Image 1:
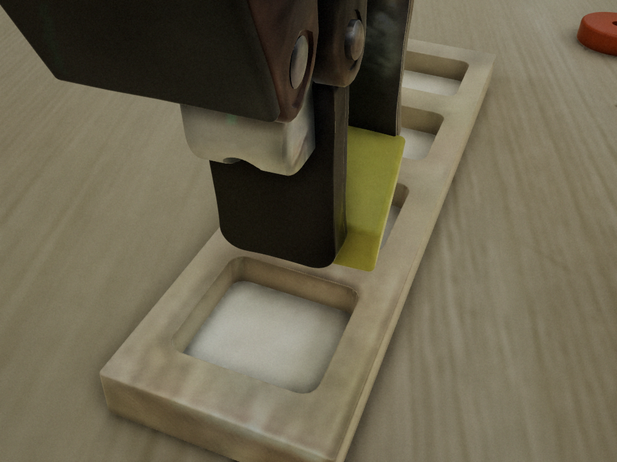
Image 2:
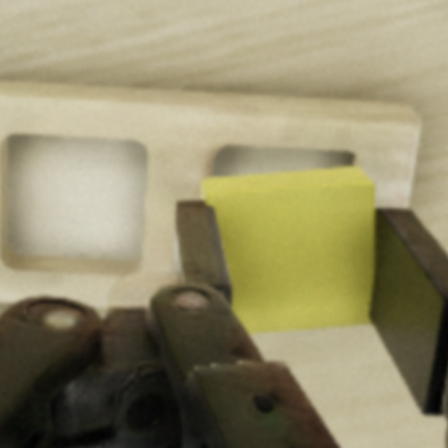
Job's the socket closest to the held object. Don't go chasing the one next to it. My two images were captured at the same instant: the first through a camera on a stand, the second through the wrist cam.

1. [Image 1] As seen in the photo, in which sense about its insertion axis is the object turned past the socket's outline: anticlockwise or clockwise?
anticlockwise
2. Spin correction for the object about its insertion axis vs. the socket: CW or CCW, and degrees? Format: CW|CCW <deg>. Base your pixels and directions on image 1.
CW 7
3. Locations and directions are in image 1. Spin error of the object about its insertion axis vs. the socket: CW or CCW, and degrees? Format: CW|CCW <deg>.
CCW 7
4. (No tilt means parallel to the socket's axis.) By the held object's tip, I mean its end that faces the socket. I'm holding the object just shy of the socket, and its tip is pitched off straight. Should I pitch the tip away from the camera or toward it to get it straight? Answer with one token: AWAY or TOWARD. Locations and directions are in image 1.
TOWARD
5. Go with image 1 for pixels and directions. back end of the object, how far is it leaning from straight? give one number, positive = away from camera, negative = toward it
-5°
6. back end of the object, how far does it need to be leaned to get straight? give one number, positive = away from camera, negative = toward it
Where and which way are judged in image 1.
+5°
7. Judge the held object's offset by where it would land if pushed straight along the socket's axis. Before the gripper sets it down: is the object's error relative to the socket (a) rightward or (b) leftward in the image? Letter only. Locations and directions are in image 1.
a
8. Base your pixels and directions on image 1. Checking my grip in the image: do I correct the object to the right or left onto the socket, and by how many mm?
Left, 9.9 mm
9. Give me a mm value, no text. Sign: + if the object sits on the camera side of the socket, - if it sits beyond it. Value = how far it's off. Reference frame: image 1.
-1.2
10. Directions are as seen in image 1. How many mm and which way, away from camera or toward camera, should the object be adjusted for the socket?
1.2 mm toward the camera.
